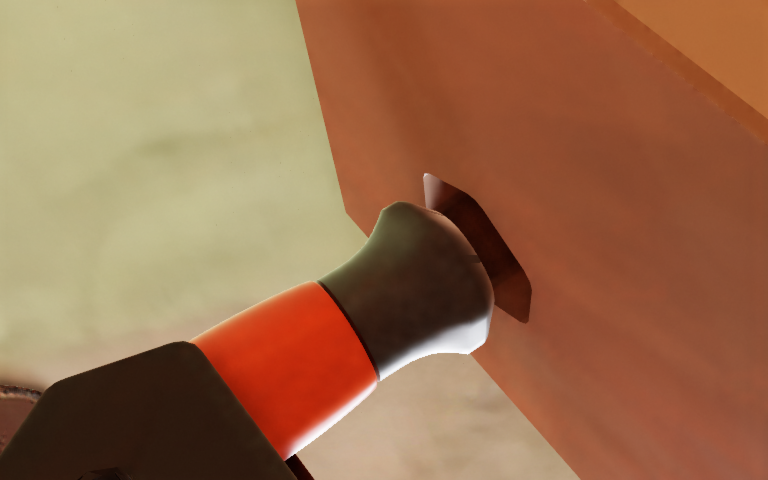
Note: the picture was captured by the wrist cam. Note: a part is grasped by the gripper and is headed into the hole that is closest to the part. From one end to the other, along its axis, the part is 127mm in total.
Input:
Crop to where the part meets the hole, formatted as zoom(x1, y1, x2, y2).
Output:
zoom(170, 20, 630, 480)
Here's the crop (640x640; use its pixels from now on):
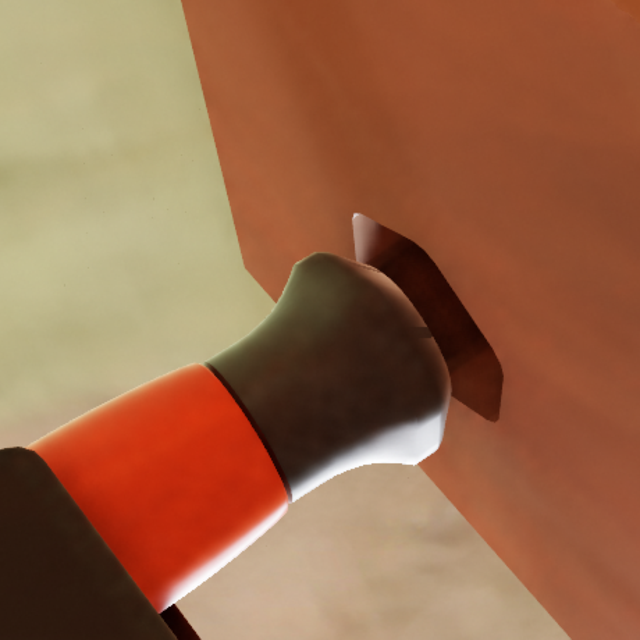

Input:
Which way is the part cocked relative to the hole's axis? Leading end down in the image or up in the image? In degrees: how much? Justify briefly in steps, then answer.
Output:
Leading end at (406, 332)
20 mm back along its center line: (180, 474)
If it were straight, that would be at (189, 486)
The difference has a component of 15.0 px up in the image
At about 13.97 px/mm, that's 15.0 / 13.97 = 1.1 mm
Its rear end leans asin(1.1 / 20) = 3° that way, so its leading end points down in the image
Answer: down, 3 degrees

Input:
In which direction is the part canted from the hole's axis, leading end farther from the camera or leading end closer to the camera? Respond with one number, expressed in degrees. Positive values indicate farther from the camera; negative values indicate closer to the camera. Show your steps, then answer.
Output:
Leading end at (406, 332)
20 mm back along its center line: (180, 474)
If it were straight, that would be at (189, 486)
The difference has a component of 0.0 px closer to the camera
At about 1.27 px/mm, that's 0.0 / 1.27 = 0.0 mm
Its rear end leans asin(0.0 / 20) = 0° that way
Answer: 0

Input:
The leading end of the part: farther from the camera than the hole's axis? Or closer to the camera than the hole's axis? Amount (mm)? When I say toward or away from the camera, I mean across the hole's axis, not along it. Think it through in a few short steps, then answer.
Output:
Leading end at (406, 332), hole at (424, 318)
Gap along the axis ≈ 1.7 mm
Pushed straight in, it lands at (424, 319)
Its miss has a component of 1.0 px farther from the camera
Scale that way ≈ 4.14 px/mm
Offset = 1.0 / 4.14 = 0.2 mm
Answer: farther, 0.2 mm
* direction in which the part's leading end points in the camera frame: [0.83, -0.51, 0.24]
